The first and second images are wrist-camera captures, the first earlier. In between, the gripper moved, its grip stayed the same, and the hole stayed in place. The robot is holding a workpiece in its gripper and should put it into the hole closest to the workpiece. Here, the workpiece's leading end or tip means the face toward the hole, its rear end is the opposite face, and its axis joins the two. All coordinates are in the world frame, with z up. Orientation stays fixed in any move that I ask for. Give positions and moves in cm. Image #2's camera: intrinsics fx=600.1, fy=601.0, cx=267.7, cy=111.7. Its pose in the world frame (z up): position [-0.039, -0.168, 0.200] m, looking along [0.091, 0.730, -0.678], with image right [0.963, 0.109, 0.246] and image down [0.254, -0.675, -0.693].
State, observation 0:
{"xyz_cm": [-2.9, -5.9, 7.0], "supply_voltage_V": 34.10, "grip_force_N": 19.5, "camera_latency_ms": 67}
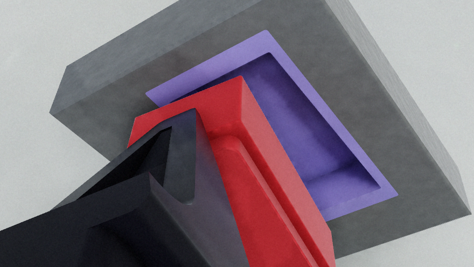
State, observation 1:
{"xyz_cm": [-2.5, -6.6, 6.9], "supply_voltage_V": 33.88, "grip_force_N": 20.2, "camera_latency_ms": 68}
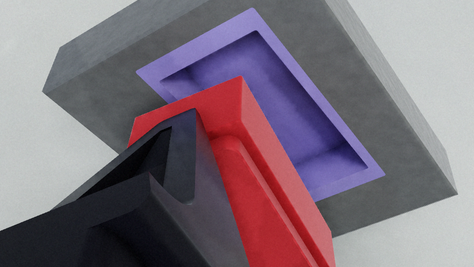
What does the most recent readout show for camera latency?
68 ms

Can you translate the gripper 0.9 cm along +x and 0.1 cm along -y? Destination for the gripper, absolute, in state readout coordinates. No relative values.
[-1.6, -6.7, 6.9]
